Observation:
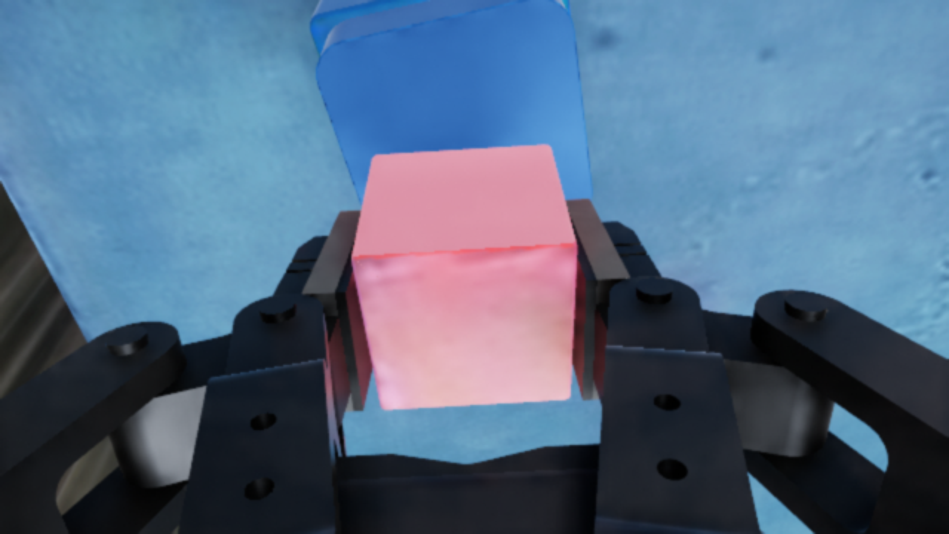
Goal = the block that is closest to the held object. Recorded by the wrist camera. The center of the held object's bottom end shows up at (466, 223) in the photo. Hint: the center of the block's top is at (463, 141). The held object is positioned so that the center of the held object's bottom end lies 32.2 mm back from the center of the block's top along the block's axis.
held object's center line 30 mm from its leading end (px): (469, 315)
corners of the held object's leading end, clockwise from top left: (371, 153), (551, 142), (548, 284), (393, 293)
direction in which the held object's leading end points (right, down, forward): [-0.03, -0.59, 0.81]
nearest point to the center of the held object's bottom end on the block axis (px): (470, 210)
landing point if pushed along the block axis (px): (461, 154)
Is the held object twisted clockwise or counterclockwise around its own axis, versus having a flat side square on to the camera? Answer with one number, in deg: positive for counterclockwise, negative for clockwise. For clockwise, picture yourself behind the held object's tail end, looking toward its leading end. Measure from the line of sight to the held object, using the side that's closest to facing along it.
2
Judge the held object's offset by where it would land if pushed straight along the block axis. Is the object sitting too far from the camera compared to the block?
Yes
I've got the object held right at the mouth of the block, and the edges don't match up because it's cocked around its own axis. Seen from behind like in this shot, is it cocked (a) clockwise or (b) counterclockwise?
a
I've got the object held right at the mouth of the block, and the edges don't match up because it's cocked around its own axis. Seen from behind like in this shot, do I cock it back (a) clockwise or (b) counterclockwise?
b
